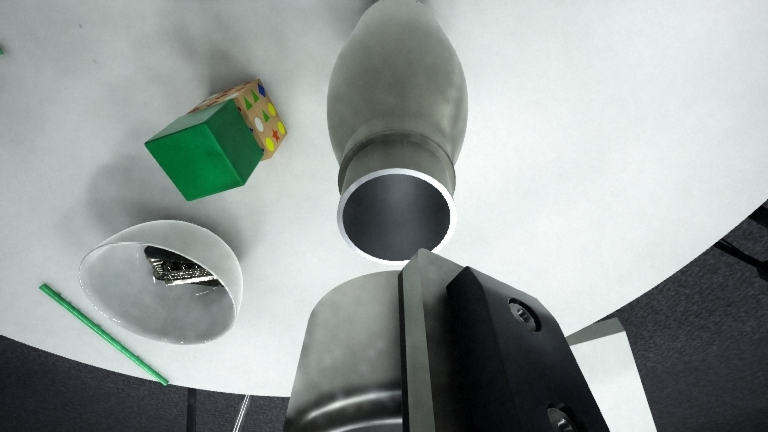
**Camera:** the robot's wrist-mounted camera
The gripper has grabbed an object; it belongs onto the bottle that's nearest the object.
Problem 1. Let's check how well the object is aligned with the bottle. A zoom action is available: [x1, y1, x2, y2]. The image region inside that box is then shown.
[200, 62, 570, 432]
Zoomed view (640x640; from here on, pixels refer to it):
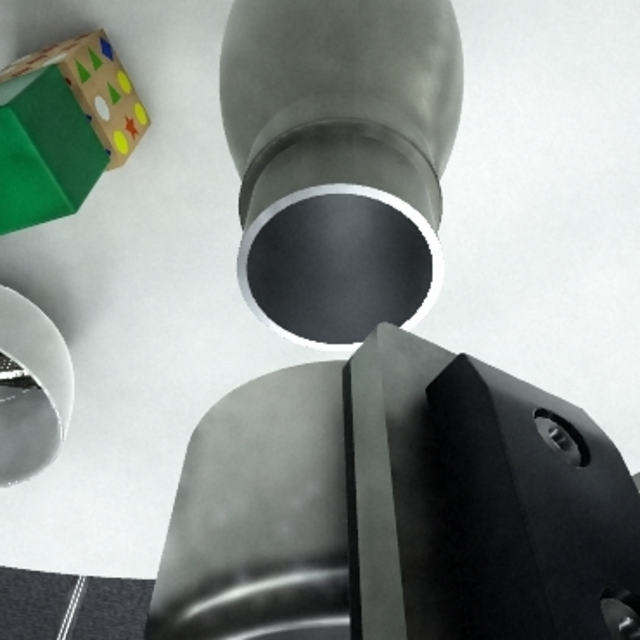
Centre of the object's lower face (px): (345, 465)
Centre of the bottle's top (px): (339, 275)
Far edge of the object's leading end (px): (345, 551)
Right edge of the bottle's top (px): (444, 275)
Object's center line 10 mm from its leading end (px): (347, 539)
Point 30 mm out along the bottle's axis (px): (338, 429)
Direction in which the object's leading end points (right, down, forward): [0.02, -0.58, 0.81]
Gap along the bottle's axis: 28.9 mm
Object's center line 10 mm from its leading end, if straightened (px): (346, 540)
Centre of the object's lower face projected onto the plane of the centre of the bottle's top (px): (344, 315)
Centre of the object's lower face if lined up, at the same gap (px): (338, 422)
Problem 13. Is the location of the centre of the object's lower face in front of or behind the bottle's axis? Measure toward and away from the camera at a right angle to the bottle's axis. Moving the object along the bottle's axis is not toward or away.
Behind
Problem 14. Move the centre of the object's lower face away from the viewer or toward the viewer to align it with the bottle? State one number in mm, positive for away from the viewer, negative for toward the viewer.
-8.0
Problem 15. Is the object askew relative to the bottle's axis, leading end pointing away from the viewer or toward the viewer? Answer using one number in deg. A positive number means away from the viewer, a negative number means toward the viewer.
0
